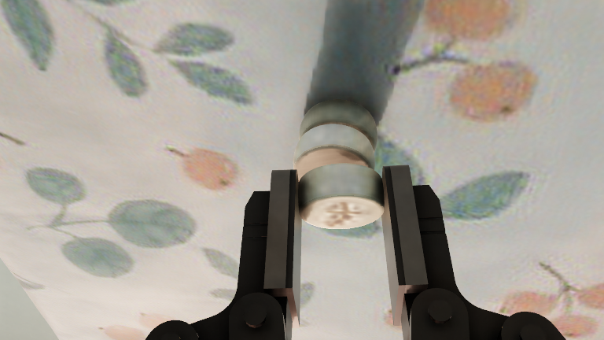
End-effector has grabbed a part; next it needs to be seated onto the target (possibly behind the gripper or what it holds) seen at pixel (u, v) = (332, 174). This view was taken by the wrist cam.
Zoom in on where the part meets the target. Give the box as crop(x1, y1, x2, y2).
crop(260, 60, 440, 240)
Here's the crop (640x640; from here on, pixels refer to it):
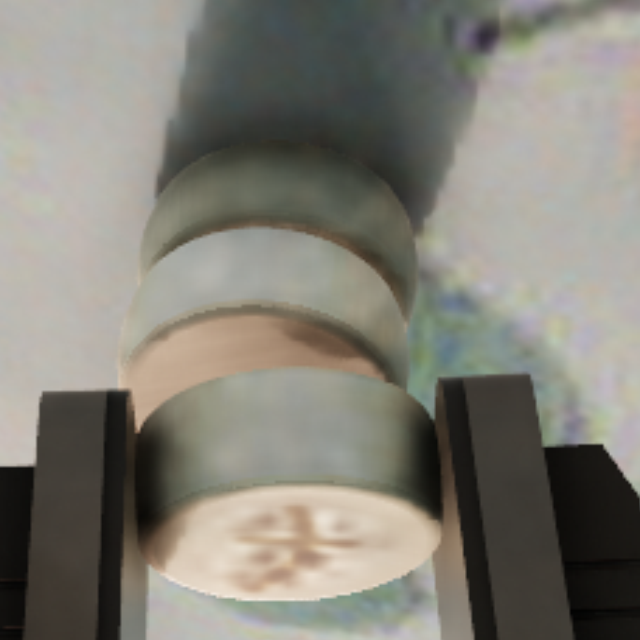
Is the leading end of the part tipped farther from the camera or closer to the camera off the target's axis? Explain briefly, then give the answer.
If it were straight, the part would be seen about 47° from end-on
It's seen about 63° from end-on
Its tail end leans 63 - 47 = 16° farther from the camera, so its leading end points closer to the camera
Answer: closer
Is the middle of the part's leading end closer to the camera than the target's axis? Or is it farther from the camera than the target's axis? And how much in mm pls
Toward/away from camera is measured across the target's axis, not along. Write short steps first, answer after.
Leading end at (284, 432), target at (259, 407)
Gap along the axis ≈ 7.1 mm
Pushed straight on, it lands at (288, 368)
Its miss has a component of 40.6 px closer to the camera
Scale that way ≈ 8.3 px/mm
Offset = 40.6 / 8.3 = 4.9 mm
Answer: closer, 4.9 mm
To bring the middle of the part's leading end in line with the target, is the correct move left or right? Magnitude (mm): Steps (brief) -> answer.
Leading end at (284, 432), target at (259, 407)
Gap along the axis ≈ 7.1 mm
Pushed straight on, it lands at (288, 368)
Its miss has a component of 26.5 px right
Scale that way ≈ 12.07 px/mm
Offset = 26.5 / 12.07 = 2.2 mm
Answer: left, 2.2 mm
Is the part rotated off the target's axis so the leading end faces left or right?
left
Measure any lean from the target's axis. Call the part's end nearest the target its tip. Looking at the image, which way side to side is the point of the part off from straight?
Left
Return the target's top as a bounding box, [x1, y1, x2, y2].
[120, 306, 403, 499]
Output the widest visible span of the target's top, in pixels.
284 px
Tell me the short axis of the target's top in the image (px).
192 px
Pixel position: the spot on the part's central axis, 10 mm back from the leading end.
(290, 547)
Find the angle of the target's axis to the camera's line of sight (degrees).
47 degrees
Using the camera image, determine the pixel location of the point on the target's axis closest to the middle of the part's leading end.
(253, 470)
